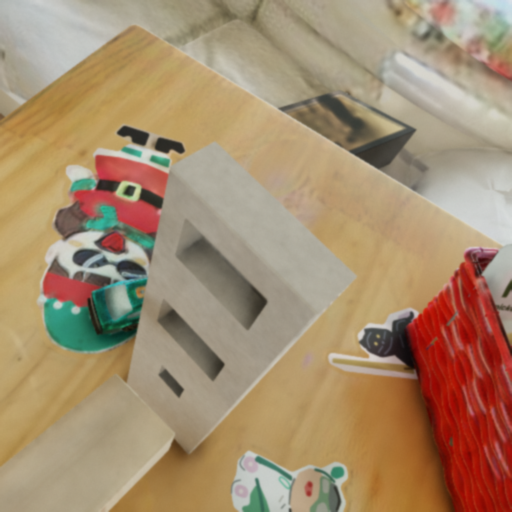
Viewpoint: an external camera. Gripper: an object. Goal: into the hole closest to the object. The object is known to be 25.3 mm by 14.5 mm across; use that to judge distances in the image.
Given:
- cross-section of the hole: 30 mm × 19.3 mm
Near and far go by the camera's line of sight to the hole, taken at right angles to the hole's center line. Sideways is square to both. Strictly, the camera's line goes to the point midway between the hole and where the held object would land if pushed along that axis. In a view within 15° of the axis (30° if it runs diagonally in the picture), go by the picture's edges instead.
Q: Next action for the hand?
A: Tilt the object's back end 5 degrees away from the camera, pivoting on its leading end. Turn it 5 degrees clockwise, as seen from its back end. Move the object 7.6 mm up in the image and 7.0 mm away from the camera. Then slide it straight in.
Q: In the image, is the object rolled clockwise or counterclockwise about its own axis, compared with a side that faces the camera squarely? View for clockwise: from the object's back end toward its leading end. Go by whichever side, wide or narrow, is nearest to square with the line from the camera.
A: Counterclockwise
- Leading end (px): (143, 411)
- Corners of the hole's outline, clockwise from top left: (163, 297), (225, 364), (213, 382), (156, 320)
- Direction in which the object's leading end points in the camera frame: [0.62, -0.50, 0.61]
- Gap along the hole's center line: 27.5 mm
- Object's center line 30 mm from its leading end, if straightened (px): (54, 488)
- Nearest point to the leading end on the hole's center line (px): (123, 395)
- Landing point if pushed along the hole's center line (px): (209, 353)
